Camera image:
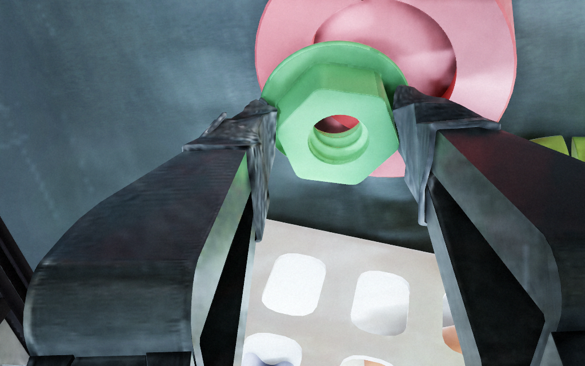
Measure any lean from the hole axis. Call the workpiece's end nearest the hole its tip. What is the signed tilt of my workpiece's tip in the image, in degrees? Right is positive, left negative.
-14°

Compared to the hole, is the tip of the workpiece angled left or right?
Left.

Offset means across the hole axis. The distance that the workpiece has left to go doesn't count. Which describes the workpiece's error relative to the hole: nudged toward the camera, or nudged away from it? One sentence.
It's nudged away from the camera.

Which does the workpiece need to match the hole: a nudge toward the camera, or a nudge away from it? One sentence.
It needs a nudge toward the camera.

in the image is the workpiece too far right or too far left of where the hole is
too far left

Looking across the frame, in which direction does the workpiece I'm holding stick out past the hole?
To the left.

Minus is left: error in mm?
-7.5 mm
